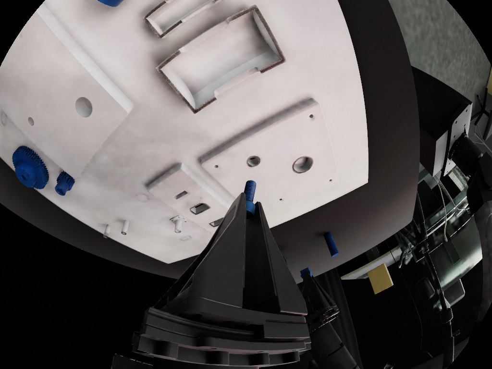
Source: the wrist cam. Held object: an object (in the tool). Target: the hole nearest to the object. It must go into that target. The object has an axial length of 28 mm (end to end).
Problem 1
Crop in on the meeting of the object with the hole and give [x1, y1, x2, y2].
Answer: [200, 130, 300, 230]
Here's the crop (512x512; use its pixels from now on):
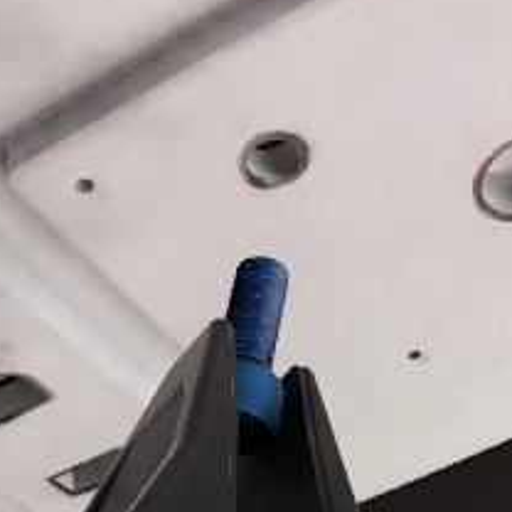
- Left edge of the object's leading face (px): [236, 273]

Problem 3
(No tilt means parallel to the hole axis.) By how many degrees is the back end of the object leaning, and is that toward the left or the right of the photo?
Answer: 19°, toward the left.

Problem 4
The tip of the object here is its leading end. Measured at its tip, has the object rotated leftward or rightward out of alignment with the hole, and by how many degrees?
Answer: Rightward, 19°
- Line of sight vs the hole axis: 41 deg
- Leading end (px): [263, 273]
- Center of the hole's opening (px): [273, 160]
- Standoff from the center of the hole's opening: 26.4 mm
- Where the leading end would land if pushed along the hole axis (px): [238, 162]
